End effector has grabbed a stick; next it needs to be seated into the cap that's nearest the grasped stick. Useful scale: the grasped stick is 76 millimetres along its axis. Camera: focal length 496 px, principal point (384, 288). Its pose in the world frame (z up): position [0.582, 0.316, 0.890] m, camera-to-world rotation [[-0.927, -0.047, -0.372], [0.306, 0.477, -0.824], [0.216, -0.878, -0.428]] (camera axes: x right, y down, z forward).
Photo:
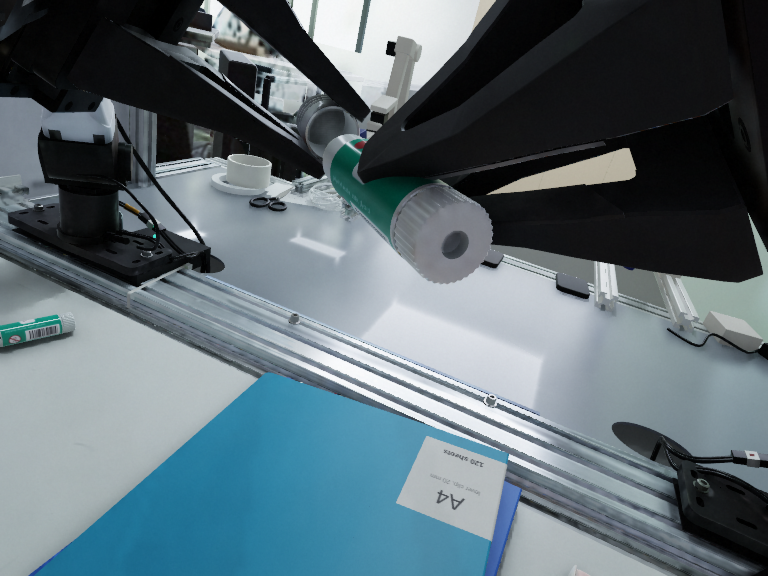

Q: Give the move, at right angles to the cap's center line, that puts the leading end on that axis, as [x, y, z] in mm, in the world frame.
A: [1.5, 0.2, 3.8]

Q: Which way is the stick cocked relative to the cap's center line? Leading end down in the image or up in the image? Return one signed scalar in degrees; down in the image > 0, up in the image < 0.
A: 3

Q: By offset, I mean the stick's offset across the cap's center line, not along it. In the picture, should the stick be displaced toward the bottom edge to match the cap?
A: No

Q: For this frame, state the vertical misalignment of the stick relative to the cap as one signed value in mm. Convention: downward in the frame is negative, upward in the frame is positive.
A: -4.0 mm

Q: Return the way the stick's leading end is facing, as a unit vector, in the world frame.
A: [0.06, -1.00, -0.03]

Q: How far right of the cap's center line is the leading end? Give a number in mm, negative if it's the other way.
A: 0.6

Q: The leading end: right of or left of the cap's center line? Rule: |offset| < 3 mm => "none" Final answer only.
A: none

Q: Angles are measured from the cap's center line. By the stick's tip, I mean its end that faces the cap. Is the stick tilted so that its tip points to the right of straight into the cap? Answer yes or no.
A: no

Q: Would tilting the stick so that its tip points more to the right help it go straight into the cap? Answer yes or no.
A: yes
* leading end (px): (344, 158)
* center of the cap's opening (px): (332, 134)
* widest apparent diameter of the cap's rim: 52 px
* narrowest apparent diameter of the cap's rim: 49 px
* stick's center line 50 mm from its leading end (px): (405, 206)
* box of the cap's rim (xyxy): [307, 108, 357, 159]
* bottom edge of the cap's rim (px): (334, 159)
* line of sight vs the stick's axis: 22°
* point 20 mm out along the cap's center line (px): (346, 151)
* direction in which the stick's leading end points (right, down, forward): [-0.37, -0.45, 0.81]
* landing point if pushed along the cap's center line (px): (335, 145)
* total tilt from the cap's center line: 6°
